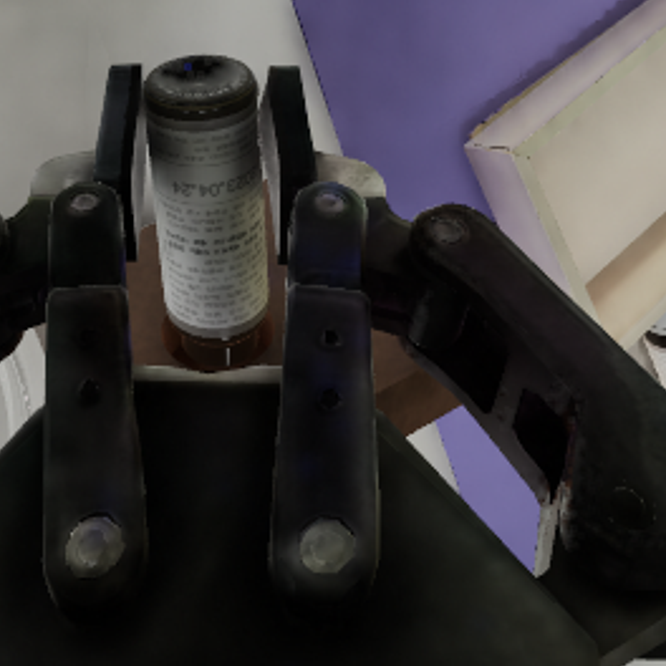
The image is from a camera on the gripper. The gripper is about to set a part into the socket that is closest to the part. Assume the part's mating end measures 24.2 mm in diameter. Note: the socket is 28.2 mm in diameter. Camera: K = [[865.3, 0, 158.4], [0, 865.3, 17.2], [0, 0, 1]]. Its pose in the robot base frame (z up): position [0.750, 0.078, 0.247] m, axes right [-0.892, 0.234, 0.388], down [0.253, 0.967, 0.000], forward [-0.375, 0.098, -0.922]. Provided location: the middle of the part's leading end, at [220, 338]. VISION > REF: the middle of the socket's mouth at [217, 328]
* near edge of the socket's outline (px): [221, 371]
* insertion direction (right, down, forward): [0.10, 0.92, 0.38]
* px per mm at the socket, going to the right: 4.0
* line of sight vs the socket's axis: 47 degrees
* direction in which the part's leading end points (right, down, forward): [0.09, 0.92, 0.38]
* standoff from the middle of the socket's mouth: 4 mm
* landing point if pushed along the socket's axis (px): [221, 350]
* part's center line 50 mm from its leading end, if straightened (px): [203, 159]

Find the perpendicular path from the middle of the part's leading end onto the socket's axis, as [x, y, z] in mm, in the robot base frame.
[-2.9, -2.2, -6.6]

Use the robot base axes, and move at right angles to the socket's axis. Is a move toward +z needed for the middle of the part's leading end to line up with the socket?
no

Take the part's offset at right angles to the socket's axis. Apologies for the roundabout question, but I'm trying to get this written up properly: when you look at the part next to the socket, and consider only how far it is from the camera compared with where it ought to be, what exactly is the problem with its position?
It's too close to the camera

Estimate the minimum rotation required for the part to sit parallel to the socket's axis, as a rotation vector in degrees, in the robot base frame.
[0, 0, 0]
